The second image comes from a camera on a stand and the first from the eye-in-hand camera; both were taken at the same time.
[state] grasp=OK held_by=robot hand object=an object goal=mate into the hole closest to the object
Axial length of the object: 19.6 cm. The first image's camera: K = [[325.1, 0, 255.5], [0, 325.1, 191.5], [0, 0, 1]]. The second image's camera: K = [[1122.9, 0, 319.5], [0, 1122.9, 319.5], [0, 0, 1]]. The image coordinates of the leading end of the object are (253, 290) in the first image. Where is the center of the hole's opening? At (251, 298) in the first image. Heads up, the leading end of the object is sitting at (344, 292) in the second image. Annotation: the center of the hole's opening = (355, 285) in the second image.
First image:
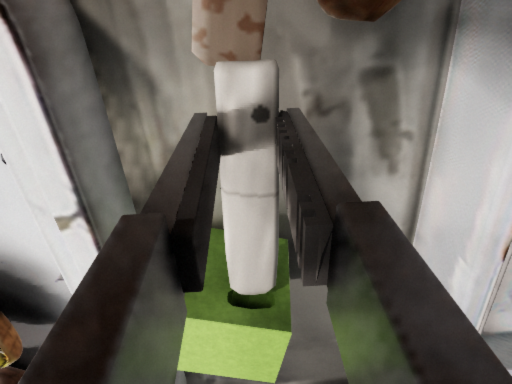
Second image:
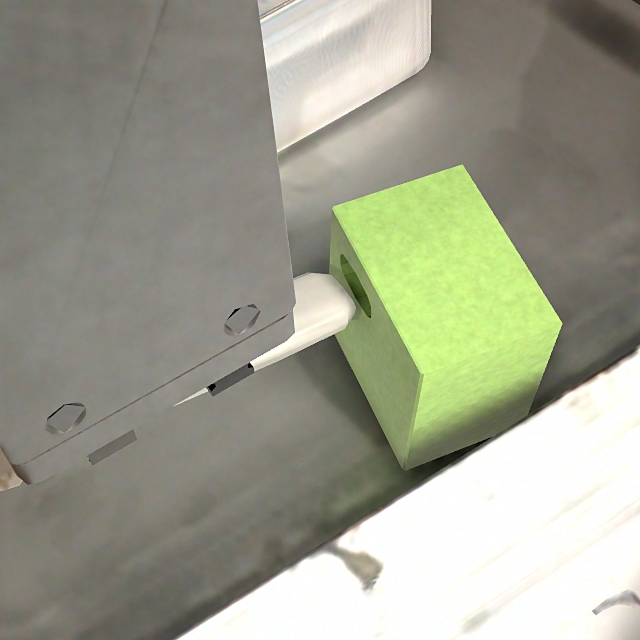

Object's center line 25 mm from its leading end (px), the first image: (252, 252)
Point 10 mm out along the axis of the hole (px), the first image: (254, 283)
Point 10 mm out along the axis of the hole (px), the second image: (321, 297)
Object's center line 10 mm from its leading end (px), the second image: (313, 305)
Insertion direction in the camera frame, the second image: [0.92, -0.32, 0.22]
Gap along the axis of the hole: 3.0 mm
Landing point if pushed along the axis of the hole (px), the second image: (354, 288)
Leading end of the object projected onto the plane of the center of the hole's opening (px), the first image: (252, 294)
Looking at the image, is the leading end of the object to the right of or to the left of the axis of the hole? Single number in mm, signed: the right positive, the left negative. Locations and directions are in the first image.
0.1
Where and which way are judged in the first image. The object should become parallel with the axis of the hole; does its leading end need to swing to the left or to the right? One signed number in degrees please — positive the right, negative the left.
-7
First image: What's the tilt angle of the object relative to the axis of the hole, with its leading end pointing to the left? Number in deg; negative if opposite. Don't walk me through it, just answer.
-7
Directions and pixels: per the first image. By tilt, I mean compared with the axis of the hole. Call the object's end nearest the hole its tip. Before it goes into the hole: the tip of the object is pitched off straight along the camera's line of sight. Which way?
Away from the lens
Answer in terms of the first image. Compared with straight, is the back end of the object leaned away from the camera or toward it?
Toward the camera
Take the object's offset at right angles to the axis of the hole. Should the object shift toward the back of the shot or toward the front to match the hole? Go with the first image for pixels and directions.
Toward the front
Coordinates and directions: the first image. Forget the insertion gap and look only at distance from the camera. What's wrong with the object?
Too far from the camera.
